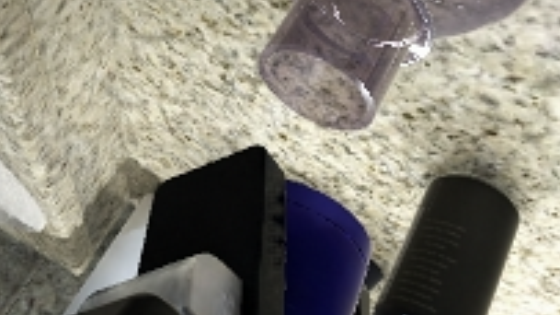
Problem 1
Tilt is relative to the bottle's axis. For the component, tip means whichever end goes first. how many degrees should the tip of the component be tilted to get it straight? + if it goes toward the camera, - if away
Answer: +12°
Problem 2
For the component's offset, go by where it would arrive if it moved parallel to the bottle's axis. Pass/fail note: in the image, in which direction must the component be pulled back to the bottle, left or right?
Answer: Left
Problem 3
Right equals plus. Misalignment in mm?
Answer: 8.5 mm
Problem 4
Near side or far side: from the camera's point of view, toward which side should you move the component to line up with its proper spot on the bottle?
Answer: Near side
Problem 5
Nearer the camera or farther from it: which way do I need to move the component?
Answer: Nearer the camera.
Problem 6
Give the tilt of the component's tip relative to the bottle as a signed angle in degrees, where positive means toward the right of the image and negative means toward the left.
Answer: -7°
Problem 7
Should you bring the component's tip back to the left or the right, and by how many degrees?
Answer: The right, 7°
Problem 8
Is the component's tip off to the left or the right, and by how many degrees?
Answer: The left, 7°
